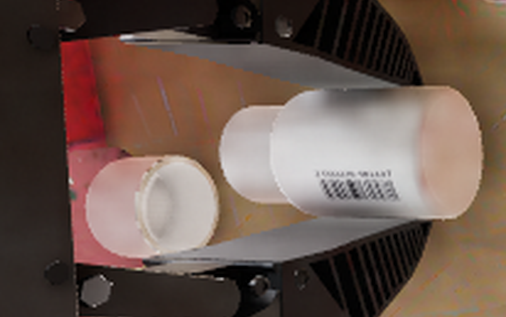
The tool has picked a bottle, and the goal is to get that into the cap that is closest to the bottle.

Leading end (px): (261, 154)
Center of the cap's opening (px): (181, 207)
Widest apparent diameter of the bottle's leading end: 96 px
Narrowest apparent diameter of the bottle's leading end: 77 px
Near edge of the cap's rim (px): (141, 209)
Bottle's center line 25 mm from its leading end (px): (342, 154)
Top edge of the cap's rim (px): (178, 162)
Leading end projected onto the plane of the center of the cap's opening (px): (142, 156)
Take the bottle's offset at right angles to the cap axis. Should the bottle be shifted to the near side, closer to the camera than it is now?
No
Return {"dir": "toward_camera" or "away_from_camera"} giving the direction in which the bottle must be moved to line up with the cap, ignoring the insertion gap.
{"dir": "away_from_camera"}
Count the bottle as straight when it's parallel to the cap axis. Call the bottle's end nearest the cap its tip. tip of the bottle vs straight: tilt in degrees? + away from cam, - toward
+8°
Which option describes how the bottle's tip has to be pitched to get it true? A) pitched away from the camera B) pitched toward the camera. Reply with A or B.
B
